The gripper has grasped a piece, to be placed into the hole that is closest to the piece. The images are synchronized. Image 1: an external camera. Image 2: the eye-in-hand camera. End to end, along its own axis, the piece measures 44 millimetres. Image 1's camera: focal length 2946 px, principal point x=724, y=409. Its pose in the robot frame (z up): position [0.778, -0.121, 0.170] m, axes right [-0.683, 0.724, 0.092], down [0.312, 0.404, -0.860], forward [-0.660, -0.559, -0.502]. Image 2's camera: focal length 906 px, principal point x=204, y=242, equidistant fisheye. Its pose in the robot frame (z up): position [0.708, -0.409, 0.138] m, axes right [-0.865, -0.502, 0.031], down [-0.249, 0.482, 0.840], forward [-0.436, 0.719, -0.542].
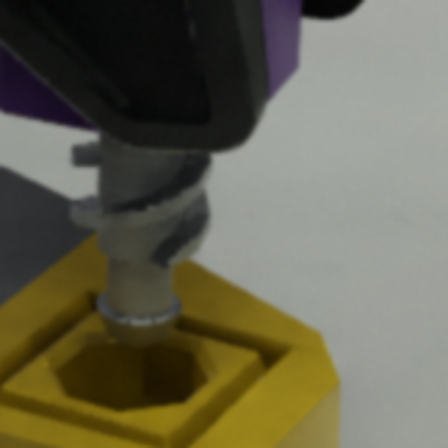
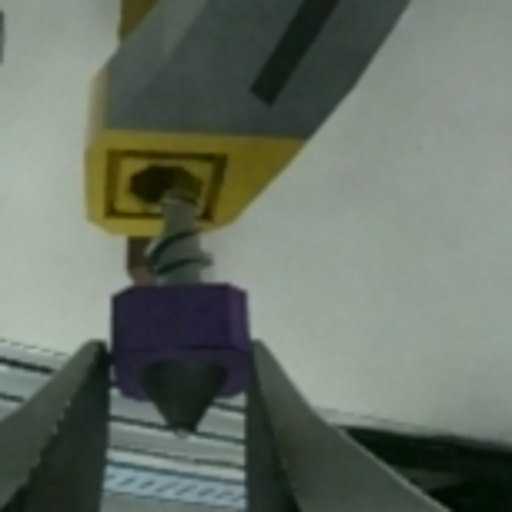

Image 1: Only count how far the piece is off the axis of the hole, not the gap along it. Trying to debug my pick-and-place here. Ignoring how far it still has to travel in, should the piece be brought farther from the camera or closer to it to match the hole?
Closer
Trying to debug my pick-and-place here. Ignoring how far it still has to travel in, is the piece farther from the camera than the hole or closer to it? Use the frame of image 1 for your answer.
Farther
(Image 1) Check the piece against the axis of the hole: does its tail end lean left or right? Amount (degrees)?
1° right
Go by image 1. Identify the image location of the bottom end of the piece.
x=138, y=333
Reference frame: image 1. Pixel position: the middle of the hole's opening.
x=132, y=368
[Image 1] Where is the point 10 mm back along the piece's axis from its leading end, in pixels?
x=140, y=227
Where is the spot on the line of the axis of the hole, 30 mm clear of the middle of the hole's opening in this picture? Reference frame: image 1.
x=128, y=36
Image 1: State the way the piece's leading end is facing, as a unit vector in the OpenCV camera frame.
[-0.12, 0.85, 0.51]
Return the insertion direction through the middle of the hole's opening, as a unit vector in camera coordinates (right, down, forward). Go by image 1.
[-0.09, 0.86, 0.50]
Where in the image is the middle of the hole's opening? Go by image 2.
x=163, y=188
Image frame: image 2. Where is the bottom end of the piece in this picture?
x=178, y=194
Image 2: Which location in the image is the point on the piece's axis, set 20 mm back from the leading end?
x=180, y=296
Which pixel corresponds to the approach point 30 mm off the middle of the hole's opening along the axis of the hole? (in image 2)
x=164, y=342
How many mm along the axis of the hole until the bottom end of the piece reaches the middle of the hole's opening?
1.8 mm
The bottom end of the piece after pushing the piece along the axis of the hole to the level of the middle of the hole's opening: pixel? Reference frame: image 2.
x=178, y=186
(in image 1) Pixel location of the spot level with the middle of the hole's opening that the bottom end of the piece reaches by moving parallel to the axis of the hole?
x=138, y=352
